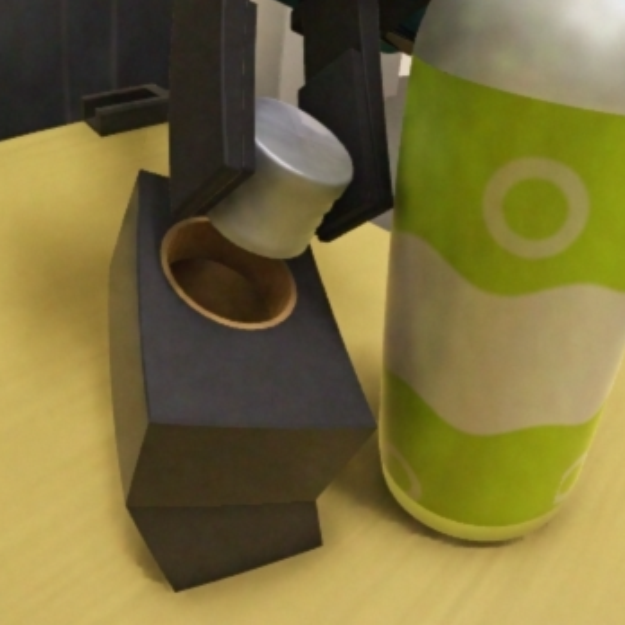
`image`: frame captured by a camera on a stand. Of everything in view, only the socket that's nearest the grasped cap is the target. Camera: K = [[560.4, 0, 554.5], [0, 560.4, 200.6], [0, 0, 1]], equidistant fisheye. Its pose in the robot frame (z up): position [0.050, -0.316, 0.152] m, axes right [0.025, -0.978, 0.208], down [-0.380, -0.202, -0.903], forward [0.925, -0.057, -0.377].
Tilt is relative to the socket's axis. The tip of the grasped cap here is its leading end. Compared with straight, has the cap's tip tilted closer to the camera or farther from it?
Closer to the camera.
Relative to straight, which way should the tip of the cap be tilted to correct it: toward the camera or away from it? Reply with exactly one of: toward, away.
away
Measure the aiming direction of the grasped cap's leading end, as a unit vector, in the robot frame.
[-0.10, 0.47, -0.88]
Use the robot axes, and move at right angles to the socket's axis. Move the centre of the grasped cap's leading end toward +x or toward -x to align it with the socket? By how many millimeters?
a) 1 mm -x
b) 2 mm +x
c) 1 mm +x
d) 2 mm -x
a
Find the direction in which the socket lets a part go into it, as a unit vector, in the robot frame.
[-0.05, 0.44, -0.90]
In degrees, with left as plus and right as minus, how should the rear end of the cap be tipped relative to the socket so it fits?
+3°
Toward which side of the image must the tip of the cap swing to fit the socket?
Right
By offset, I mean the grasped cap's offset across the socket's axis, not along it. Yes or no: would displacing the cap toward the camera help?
Yes
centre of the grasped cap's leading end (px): (251, 215)
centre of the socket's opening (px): (230, 269)
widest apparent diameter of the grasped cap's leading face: 126 px
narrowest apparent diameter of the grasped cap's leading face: 68 px
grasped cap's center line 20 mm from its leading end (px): (294, 145)
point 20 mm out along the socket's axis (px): (261, 206)
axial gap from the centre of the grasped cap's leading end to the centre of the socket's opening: 16 mm
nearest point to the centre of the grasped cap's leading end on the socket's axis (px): (254, 220)
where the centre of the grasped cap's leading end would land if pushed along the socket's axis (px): (228, 264)
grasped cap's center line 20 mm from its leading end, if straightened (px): (289, 144)
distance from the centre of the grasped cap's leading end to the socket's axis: 2 mm
